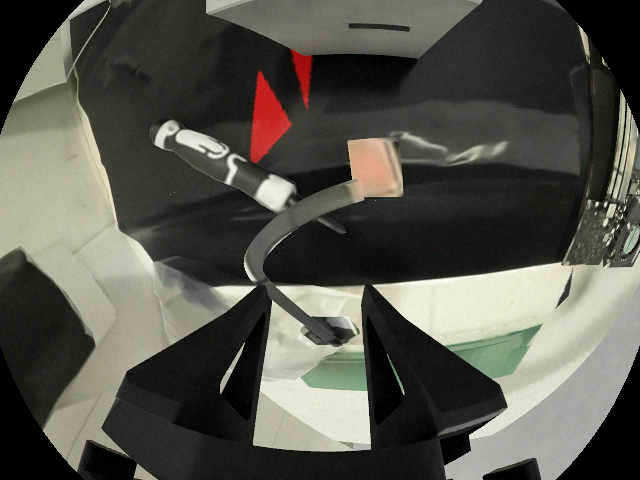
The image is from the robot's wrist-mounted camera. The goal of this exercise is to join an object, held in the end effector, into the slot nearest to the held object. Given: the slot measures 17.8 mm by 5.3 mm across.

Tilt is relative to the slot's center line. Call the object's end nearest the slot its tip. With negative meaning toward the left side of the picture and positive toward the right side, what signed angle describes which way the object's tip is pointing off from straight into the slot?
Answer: +2°
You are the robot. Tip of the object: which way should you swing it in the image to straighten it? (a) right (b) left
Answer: b
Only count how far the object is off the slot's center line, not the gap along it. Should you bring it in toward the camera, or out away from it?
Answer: Out away from it
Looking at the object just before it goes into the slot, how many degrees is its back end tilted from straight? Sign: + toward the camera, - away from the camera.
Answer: -7°
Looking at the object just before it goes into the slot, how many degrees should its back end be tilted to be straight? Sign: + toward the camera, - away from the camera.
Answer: +7°
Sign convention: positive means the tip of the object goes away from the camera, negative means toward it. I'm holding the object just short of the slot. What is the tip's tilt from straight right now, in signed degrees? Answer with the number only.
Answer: -7
